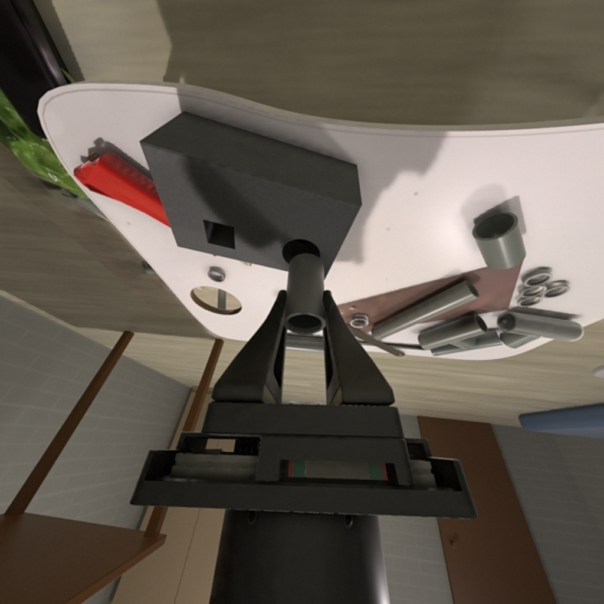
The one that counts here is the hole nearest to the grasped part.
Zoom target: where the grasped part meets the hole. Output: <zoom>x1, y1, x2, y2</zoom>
<zoom>210, 200, 350, 340</zoom>
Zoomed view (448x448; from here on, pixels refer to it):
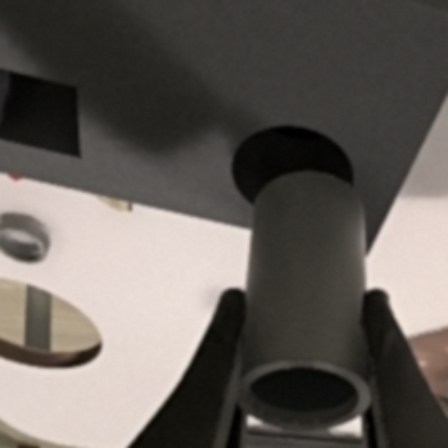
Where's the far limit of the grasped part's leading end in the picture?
(302, 252)
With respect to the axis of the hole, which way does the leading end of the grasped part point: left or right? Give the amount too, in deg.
left, 3 degrees
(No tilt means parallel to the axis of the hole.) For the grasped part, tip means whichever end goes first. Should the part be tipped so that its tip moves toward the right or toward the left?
Its tip should move toward the right.
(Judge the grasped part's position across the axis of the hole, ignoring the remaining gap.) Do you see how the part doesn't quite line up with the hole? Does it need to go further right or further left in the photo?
It needs to go further left.
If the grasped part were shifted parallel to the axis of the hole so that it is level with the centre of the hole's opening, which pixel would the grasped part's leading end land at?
(309, 203)
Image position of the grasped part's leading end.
(308, 214)
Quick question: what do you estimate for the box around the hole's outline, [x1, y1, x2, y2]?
[231, 125, 353, 219]
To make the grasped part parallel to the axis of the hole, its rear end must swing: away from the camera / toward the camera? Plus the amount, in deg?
away, 3 degrees
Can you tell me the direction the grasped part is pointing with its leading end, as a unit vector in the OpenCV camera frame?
[0.03, -0.80, 0.60]
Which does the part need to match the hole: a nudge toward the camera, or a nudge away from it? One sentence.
It needs a nudge toward the camera.
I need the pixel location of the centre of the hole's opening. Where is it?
(292, 176)
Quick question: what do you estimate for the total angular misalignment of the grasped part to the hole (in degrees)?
4 degrees
